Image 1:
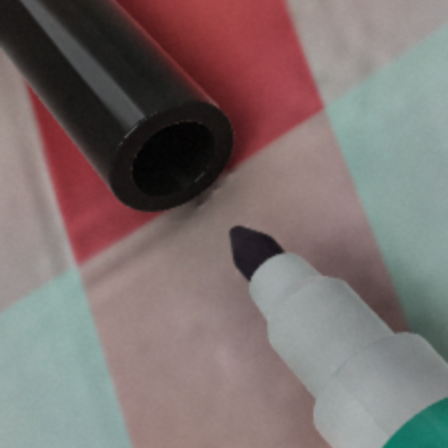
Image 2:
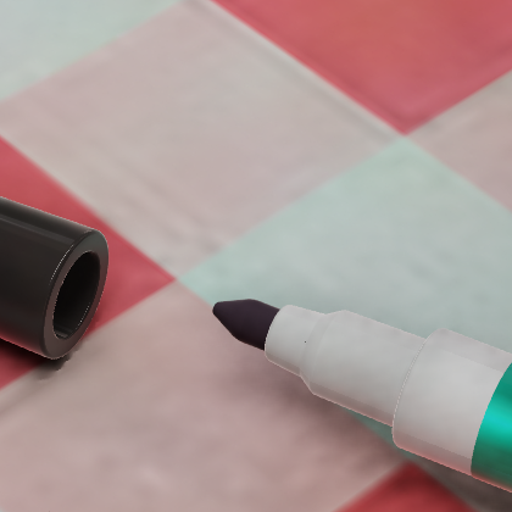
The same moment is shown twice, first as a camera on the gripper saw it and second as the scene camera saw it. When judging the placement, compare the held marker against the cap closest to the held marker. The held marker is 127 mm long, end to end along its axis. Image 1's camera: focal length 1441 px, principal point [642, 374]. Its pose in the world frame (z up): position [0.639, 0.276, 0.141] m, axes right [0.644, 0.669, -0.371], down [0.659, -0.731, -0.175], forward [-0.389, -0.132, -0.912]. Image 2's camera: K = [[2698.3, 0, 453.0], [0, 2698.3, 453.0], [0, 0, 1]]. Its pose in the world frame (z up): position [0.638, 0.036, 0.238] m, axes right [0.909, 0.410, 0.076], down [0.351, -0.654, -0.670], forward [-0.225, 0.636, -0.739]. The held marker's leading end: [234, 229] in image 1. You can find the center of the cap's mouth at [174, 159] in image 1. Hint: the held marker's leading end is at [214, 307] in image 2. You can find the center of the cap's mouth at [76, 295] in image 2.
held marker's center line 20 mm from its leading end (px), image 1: [336, 345]
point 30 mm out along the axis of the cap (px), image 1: [313, 319]
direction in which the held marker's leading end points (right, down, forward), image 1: [-0.65, -0.66, 0.38]
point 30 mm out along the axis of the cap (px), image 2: [301, 382]
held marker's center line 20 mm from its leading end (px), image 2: [368, 367]
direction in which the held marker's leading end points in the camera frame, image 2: [-0.91, -0.36, 0.21]
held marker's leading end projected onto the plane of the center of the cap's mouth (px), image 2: [81, 256]
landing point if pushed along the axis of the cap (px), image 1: [153, 136]
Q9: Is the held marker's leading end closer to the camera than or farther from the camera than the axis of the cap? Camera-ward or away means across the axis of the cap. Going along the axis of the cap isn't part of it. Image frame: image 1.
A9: closer
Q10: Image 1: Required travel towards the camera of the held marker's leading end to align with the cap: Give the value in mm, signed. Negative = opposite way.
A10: -5.4
